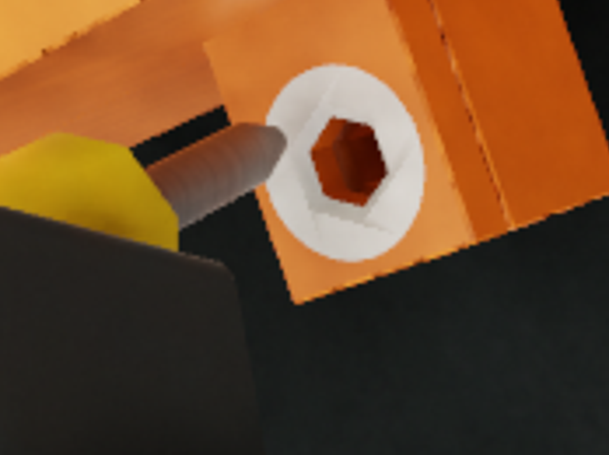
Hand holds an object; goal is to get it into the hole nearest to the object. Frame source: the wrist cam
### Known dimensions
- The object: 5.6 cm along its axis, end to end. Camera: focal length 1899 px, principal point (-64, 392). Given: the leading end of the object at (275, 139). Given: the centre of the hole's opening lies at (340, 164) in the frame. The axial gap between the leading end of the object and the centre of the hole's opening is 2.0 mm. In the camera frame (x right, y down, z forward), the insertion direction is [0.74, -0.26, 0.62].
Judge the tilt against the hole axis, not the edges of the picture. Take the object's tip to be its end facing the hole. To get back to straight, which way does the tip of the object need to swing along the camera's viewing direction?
Toward the camera

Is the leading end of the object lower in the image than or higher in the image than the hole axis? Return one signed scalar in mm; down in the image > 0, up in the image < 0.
-3

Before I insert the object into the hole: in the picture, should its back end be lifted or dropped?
Lifted

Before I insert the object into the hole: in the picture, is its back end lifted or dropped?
Dropped

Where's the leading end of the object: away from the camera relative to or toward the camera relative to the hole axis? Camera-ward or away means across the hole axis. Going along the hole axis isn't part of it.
Away

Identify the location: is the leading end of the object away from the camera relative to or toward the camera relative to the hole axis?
Away

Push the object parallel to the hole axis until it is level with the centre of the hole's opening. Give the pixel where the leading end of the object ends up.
(292, 134)

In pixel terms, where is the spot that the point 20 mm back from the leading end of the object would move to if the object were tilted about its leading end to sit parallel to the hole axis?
(95, 189)
